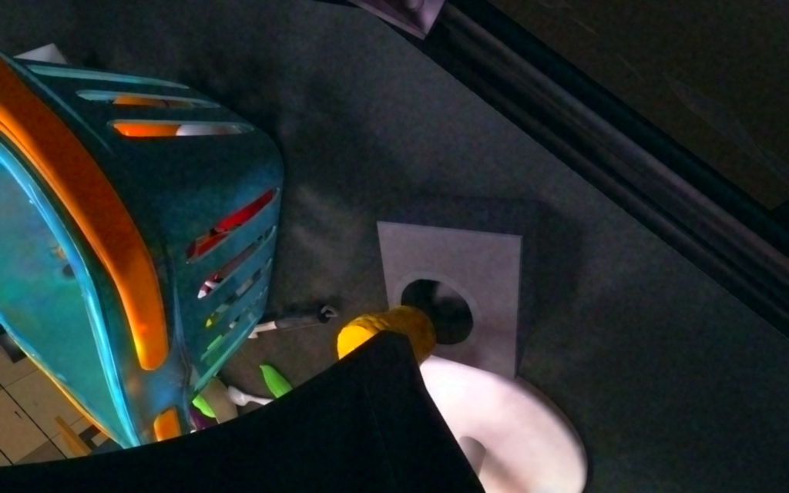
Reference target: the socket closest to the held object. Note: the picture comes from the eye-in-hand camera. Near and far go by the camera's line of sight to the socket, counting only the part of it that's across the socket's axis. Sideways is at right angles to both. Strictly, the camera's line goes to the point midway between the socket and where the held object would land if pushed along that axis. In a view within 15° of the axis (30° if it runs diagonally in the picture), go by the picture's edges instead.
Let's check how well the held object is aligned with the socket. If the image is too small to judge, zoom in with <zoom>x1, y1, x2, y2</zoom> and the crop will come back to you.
<zoom>330, 210, 510, 390</zoom>
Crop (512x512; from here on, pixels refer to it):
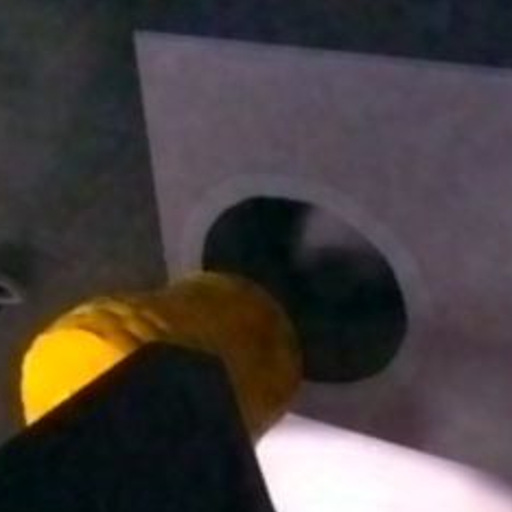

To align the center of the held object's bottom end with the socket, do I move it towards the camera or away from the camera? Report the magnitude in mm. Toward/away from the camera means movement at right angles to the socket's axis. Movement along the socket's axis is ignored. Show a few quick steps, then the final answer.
Leading end at (243, 337), socket at (299, 292)
Gap along the axis ≈ 4.0 mm
Pushed straight in, it lands at (253, 324)
Its miss has a component of 52.1 px away from the camera
Scale that way ≈ 4.1 px/mm
Offset = 52.1 / 4.1 = 12.7 mm
Answer: towards, 12.7 mm

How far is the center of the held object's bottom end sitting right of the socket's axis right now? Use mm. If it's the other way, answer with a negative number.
-3.3

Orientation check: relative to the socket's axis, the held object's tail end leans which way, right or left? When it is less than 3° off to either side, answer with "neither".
left

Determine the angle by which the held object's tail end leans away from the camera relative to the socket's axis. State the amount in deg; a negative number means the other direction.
-1

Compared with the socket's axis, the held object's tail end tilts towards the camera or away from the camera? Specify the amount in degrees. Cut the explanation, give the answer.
towards, 1°
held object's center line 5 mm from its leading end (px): (226, 350)
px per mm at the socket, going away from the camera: 4.3
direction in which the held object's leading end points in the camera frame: [0.64, -0.28, 0.71]
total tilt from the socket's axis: 13°
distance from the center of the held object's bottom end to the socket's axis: 13.1 mm
